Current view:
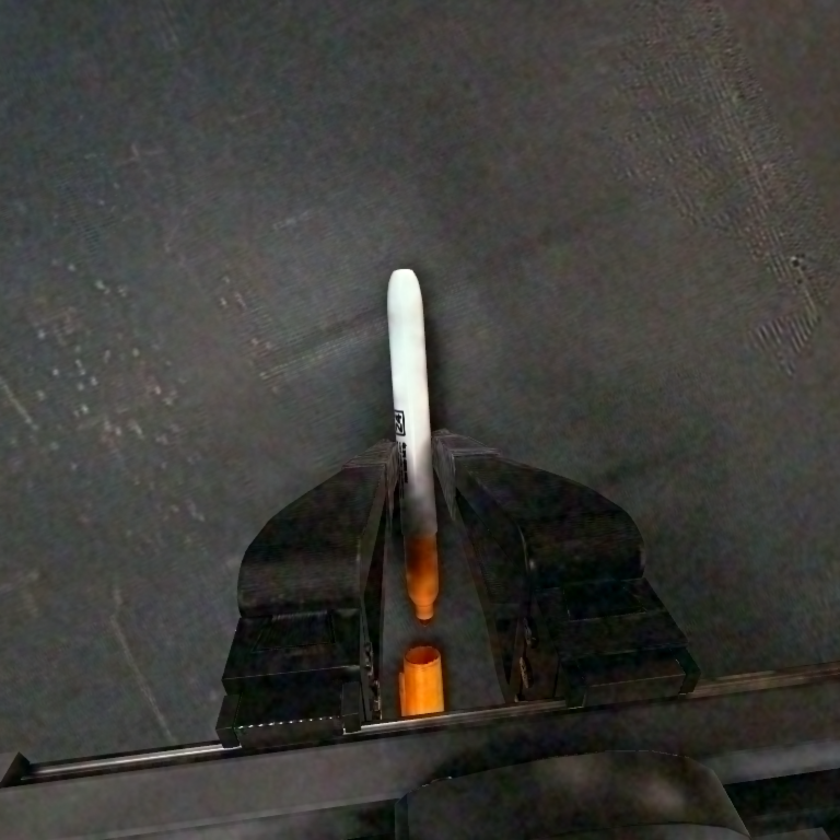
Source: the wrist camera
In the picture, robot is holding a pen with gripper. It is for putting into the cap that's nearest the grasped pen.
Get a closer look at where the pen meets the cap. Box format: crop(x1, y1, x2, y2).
crop(360, 530, 510, 680)
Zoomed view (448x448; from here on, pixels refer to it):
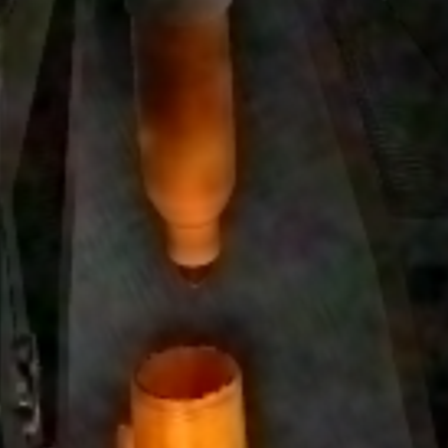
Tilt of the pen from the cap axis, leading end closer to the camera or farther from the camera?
farther
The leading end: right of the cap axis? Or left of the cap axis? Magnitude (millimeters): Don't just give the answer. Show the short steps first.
Leading end at (196, 284), cap at (185, 371)
Gap along the axis ≈ 8.9 mm
Pushed straight in, it lands at (200, 358)
Its miss has a component of 16.2 px right
Scale that way ≈ 8.31 px/mm
Offset = 16.2 / 8.31 = 1.9 mm
Answer: right, 1.9 mm
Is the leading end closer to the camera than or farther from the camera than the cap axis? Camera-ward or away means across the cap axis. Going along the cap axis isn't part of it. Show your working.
Leading end at (196, 284), cap at (185, 371)
Gap along the axis ≈ 8.9 mm
Pushed straight in, it lands at (200, 358)
Its miss has a component of 12.7 px farther from the camera
Scale that way ≈ 4.37 px/mm
Offset = 12.7 / 4.37 = 2.9 mm
Answer: farther
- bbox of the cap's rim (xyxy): [138, 347, 232, 397]
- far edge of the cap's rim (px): (184, 347)
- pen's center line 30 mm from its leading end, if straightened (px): (181, 38)
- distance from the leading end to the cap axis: 3.5 mm
